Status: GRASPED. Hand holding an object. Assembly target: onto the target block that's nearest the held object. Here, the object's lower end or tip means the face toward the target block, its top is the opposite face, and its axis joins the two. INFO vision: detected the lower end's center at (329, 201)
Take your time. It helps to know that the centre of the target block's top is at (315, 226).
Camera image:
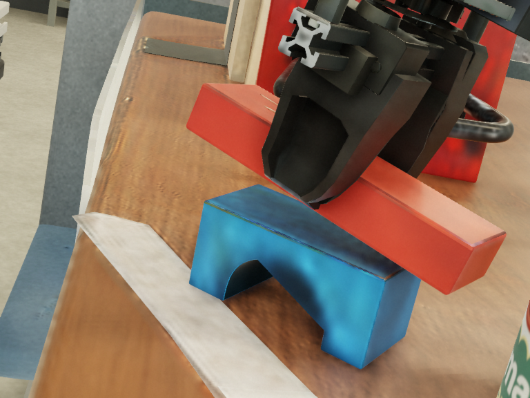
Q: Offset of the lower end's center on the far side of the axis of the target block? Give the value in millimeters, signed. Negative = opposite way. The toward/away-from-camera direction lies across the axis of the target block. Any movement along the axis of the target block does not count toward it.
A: -4.0

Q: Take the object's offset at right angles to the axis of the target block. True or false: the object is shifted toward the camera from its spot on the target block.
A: True

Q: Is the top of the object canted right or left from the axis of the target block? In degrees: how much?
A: 11 degrees right

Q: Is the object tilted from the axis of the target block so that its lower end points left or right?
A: Left

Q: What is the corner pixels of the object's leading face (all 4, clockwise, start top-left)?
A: (183, 127), (238, 125), (483, 278), (446, 297)

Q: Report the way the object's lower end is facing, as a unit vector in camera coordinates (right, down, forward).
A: [-0.39, 0.86, 0.33]

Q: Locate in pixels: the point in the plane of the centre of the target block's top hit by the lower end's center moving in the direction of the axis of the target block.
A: (322, 233)
